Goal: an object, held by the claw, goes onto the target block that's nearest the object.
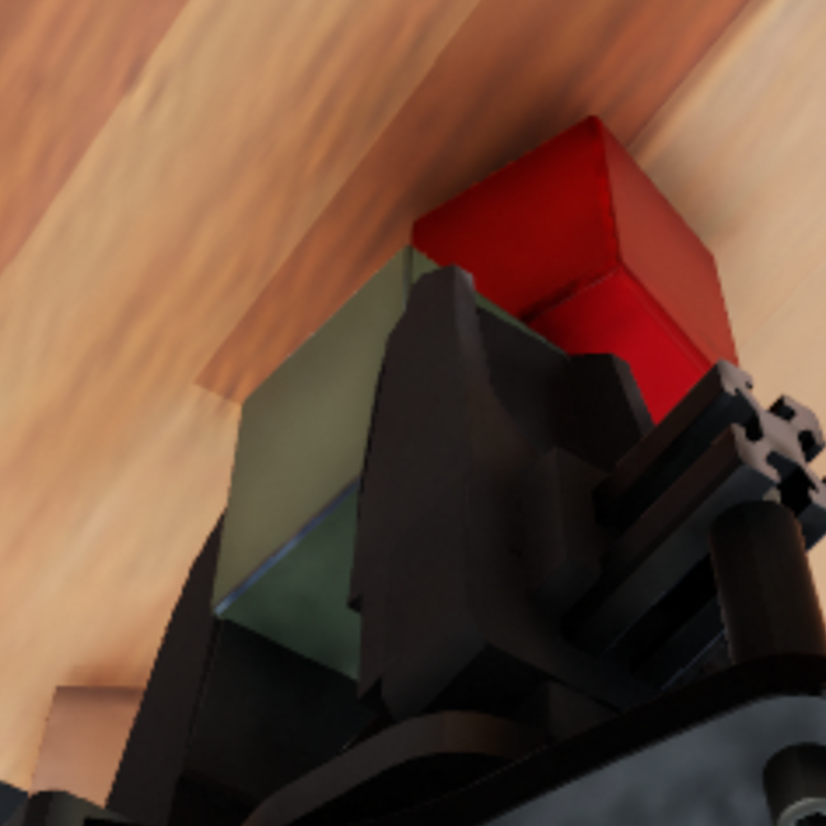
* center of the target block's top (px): (580, 404)
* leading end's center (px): (422, 388)
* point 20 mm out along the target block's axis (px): (594, 548)
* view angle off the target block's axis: 45°
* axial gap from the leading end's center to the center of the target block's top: 4 mm
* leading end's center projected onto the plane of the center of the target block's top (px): (423, 362)

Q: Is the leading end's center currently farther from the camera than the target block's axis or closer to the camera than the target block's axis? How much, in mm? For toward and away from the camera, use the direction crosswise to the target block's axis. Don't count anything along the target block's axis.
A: closer, 7 mm

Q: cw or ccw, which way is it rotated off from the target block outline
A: ccw

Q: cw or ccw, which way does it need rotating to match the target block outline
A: cw
